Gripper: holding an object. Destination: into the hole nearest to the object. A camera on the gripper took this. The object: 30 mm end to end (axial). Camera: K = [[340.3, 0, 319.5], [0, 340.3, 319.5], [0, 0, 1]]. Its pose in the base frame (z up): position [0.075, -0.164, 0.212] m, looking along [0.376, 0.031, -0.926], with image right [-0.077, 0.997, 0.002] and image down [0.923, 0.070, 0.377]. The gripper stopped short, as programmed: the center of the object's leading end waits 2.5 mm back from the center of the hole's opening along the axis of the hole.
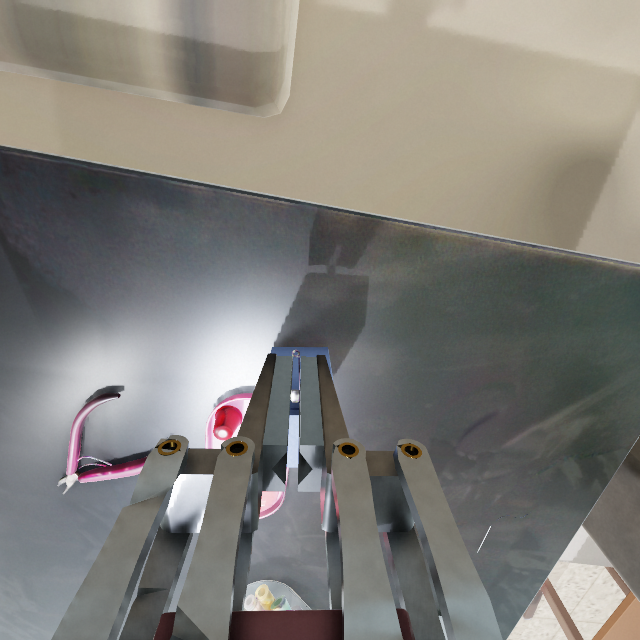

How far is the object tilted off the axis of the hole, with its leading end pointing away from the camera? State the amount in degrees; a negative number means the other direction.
-2
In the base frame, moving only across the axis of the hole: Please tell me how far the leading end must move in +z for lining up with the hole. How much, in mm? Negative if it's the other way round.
+1.6
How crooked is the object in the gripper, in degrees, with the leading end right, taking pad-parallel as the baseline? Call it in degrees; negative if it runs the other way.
+1
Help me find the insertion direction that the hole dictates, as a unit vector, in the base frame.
[1.00, 0.04, 0.00]
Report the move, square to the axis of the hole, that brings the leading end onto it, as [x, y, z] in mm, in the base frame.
[0.0, 0.4, 1.6]
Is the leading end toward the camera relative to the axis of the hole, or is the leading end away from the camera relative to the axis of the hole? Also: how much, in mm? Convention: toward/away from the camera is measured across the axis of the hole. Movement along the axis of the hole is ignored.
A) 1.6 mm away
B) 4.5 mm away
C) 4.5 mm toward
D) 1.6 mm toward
A
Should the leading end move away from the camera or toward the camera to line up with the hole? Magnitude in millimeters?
toward, 1.6 mm
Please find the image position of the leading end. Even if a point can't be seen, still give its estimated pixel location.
[295, 402]
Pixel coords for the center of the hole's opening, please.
[295, 408]
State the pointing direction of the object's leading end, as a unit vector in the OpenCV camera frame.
[-0.04, 0.94, 0.35]
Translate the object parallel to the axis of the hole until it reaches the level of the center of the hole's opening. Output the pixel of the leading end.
[295, 406]
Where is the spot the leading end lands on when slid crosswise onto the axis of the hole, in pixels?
[295, 404]
